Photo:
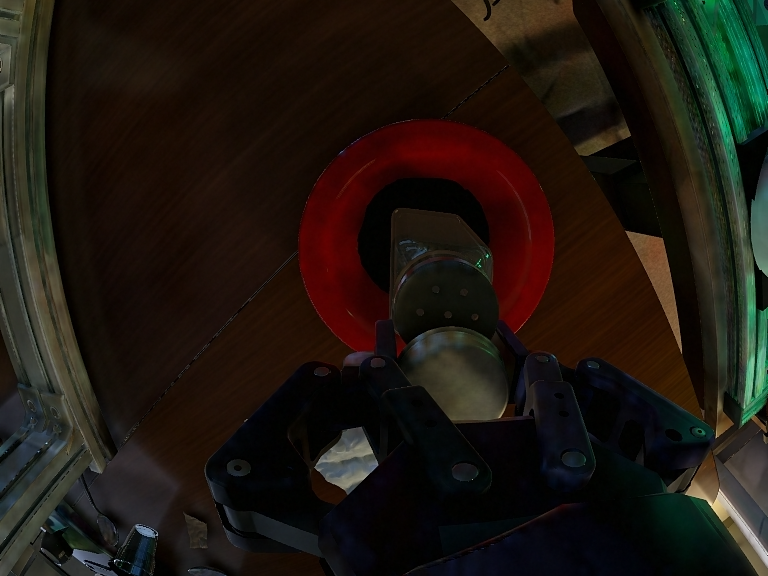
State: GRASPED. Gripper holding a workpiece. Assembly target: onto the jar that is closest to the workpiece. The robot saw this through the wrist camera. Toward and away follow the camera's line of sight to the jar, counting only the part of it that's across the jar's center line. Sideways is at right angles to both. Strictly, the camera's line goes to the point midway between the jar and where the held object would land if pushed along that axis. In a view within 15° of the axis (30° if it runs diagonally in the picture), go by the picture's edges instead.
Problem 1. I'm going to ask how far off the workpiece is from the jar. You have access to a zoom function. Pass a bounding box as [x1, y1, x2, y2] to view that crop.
[200, 90, 570, 460]
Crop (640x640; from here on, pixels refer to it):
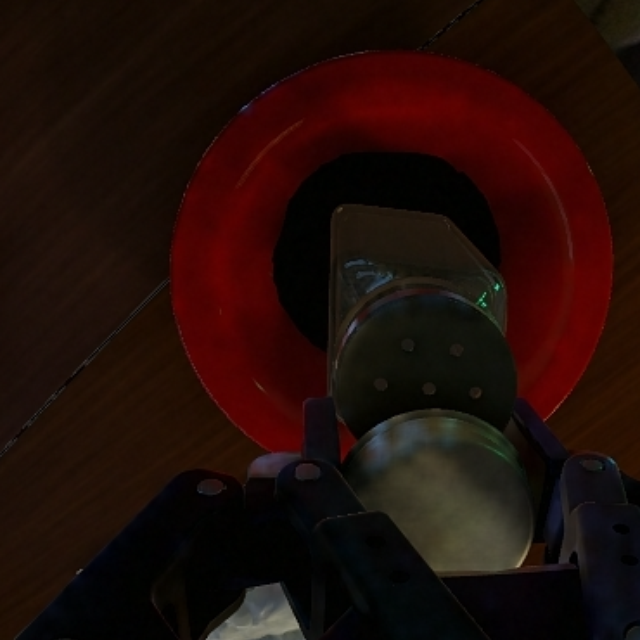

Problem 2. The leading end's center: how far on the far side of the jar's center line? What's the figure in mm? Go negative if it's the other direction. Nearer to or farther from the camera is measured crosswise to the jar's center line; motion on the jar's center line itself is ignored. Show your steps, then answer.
Leading end at (432,502), jar at (428,390)
Gap along the axis ≈ 5.6 mm
Pushed straight on, it lands at (429,489)
Its miss has a component of 94.4 px farther from the camera
Scale that way ≈ 3.86 px/mm
Offset = 94.4 / 3.86 = 24.5 mm
=> +24.5

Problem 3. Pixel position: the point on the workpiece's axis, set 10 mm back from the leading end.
(440,526)

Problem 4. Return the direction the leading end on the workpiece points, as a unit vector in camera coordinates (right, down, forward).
[-0.02, -0.31, 0.95]

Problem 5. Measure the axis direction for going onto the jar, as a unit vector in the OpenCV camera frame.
[0.00, -0.32, 0.95]
